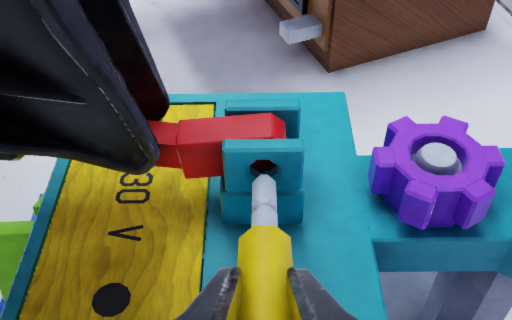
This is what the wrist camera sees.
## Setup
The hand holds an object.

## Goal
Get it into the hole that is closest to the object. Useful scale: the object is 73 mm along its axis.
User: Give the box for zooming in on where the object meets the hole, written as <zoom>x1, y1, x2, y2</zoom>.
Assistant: <zoom>180, 150, 330, 300</zoom>
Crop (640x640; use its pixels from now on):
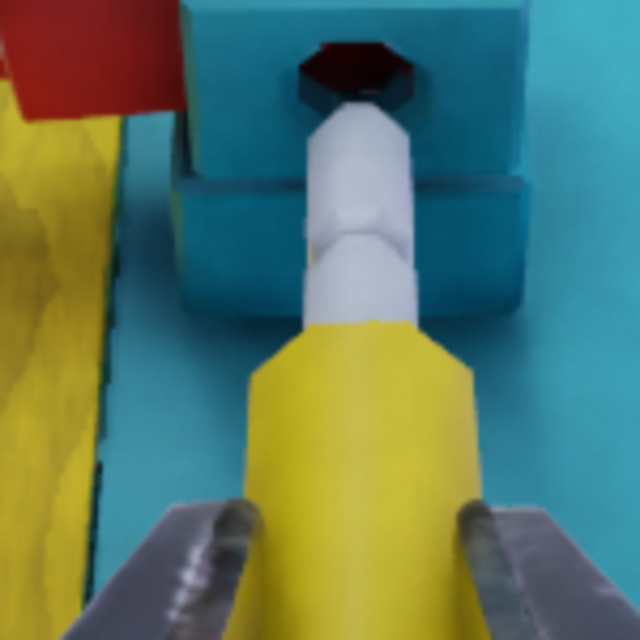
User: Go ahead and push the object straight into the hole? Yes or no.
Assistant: No. Tilt the object's tail end 14° farther from the camera, pivoting on its leading end. Then guide it straight in.
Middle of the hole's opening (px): (356, 94)
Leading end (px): (358, 127)
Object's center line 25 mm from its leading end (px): (361, 319)
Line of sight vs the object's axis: 34°
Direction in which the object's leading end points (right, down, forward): [0.01, -0.52, 0.85]
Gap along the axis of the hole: 3.6 mm
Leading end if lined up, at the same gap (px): (356, 126)
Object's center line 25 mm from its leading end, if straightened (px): (358, 378)
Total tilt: 14°
